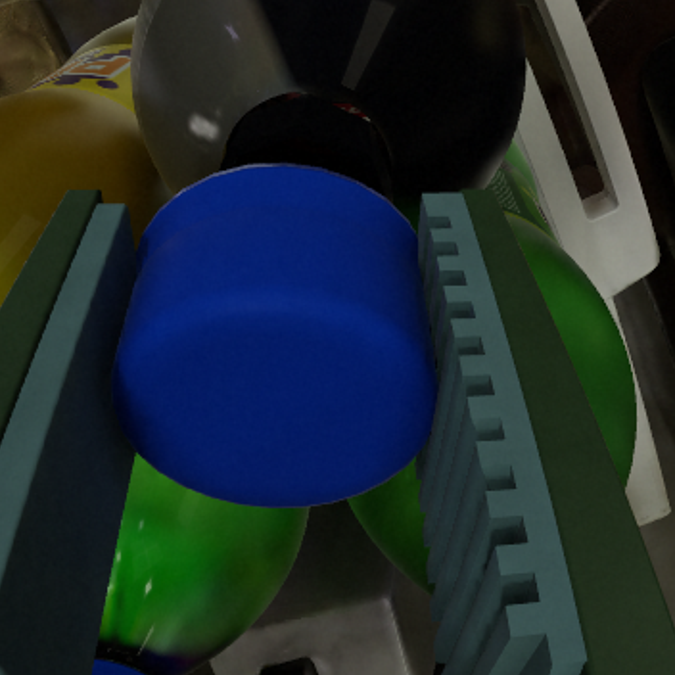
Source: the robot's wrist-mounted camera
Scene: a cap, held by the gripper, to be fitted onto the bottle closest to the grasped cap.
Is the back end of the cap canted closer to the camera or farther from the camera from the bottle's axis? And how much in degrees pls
Farther, 9°
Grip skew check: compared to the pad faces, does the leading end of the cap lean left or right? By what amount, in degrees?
0°
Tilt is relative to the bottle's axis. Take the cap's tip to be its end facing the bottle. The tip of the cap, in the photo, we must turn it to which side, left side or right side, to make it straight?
right
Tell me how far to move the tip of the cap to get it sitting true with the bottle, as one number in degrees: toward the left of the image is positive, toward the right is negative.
-6°
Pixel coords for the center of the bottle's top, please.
(296, 217)
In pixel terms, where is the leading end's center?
(280, 291)
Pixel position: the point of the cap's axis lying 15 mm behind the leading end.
(274, 397)
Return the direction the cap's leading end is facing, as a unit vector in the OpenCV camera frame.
[0.03, -0.52, 0.85]
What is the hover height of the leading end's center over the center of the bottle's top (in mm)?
19.1 mm
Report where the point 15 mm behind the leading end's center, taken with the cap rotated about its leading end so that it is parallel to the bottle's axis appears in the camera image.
(262, 375)
